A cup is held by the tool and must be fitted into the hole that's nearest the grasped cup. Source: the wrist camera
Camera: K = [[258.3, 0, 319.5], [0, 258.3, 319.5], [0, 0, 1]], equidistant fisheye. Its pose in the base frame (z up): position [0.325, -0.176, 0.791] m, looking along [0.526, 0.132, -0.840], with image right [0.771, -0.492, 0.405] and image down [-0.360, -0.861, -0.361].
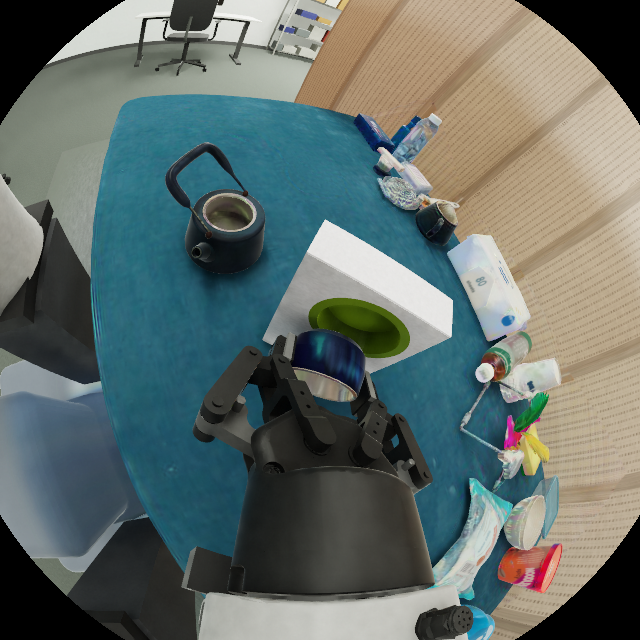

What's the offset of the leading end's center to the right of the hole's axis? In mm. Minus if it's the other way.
-15.5
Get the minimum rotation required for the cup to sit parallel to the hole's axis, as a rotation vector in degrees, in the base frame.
[0, 0, 0]
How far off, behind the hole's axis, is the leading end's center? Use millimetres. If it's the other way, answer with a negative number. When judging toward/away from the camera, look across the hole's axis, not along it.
+20.3
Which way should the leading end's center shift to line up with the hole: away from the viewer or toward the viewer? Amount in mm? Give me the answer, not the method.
20.3 mm toward
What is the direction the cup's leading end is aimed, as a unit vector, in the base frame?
[0.80, 0.60, 0.00]
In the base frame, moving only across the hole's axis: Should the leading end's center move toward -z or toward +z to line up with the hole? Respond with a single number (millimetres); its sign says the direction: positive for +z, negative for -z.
+24.5
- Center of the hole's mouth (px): [357, 332]
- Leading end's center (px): [332, 345]
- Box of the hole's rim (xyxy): [317, 304, 400, 354]
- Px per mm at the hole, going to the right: 1.3
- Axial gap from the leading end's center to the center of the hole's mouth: 7.0 mm
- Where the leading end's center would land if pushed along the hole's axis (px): [335, 338]
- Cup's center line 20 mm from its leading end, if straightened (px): [324, 367]
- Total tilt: 0°
